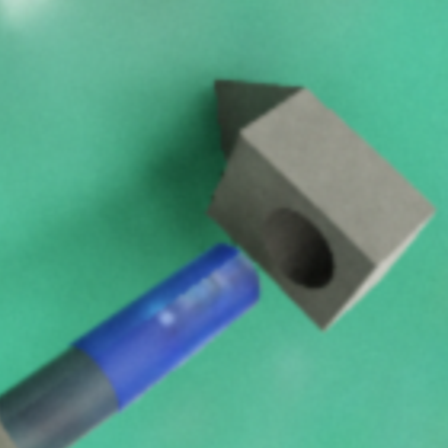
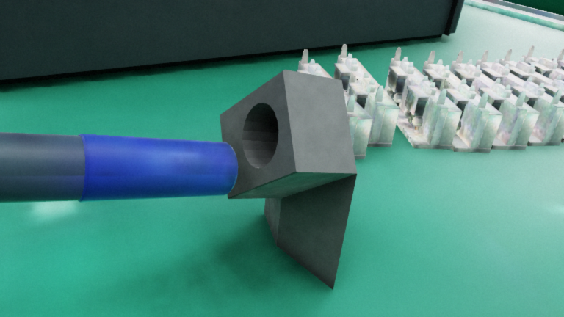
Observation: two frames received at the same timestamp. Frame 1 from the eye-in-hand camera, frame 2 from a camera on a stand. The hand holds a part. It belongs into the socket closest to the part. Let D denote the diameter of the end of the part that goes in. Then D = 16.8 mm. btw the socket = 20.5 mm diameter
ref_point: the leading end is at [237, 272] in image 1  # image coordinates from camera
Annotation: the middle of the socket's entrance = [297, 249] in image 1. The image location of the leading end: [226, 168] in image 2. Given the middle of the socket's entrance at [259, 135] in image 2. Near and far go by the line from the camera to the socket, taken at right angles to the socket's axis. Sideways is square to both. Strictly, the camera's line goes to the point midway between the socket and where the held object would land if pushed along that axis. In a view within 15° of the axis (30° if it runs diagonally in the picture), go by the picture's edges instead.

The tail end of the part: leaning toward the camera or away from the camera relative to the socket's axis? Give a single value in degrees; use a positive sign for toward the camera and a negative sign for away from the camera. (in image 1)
-1
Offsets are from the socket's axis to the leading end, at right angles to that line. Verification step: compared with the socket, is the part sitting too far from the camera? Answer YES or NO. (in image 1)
YES
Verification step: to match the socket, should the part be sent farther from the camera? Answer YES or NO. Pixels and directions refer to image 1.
NO
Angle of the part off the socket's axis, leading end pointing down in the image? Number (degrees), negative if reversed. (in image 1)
+1
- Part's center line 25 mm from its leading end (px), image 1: [155, 333]
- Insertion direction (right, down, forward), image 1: [0.78, -0.51, 0.36]
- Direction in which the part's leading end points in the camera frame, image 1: [0.79, -0.51, 0.34]
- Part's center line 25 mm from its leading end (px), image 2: [146, 168]
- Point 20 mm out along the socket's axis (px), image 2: [201, 130]
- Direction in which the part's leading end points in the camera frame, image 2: [0.82, 0.02, 0.58]
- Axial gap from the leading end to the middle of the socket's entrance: 9 mm
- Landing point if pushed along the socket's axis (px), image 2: [252, 169]
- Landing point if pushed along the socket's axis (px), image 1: [264, 250]
